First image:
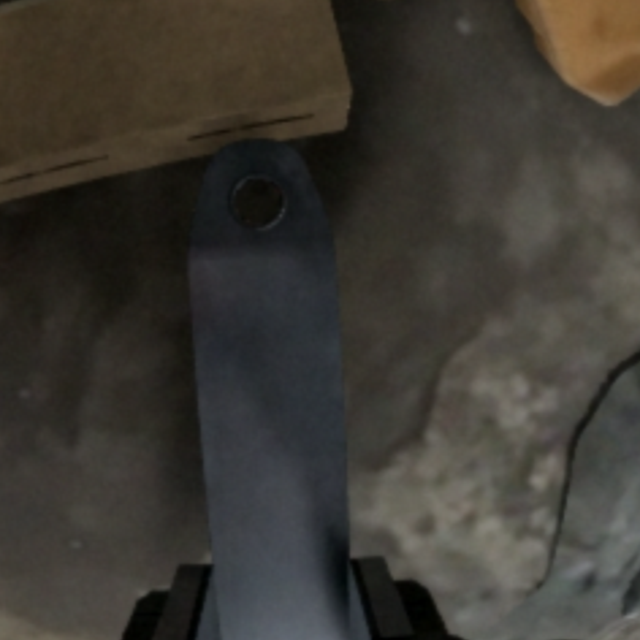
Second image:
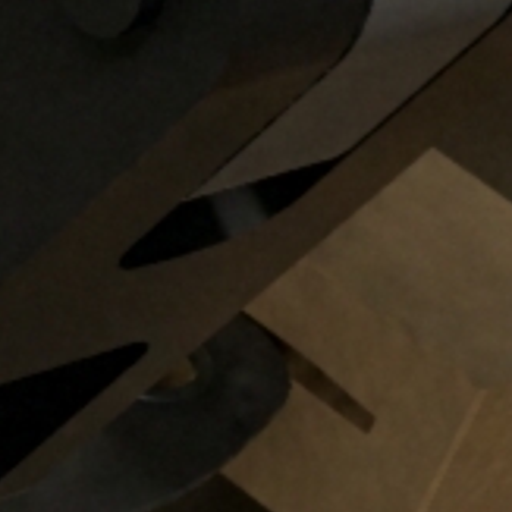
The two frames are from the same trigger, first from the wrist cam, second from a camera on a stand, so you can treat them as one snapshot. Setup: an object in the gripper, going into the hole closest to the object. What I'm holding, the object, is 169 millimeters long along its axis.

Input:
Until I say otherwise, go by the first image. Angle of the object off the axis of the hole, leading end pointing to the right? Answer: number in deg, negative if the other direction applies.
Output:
7.2
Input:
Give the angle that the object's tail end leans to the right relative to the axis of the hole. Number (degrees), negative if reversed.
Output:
-7.2
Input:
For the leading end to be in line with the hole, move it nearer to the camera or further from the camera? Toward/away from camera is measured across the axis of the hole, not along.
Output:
further
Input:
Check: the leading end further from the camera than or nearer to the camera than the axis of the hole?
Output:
nearer
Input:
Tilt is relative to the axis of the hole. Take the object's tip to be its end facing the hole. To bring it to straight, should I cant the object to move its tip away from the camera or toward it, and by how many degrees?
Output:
Tip away from the camera, 10.0°
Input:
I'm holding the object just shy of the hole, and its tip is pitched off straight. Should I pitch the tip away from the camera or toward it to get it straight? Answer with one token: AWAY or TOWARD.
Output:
AWAY
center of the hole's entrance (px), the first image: [250, 126]
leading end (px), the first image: [253, 138]
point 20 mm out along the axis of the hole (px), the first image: [271, 233]
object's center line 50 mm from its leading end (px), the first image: [272, 421]
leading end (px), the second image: [247, 323]
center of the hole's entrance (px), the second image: [259, 338]
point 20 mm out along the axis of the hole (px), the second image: [103, 385]
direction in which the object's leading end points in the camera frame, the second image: [0.64, -0.21, 0.74]
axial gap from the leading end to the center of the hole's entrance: 3.1 mm
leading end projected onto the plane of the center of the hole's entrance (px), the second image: [270, 316]
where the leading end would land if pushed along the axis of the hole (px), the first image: [250, 122]
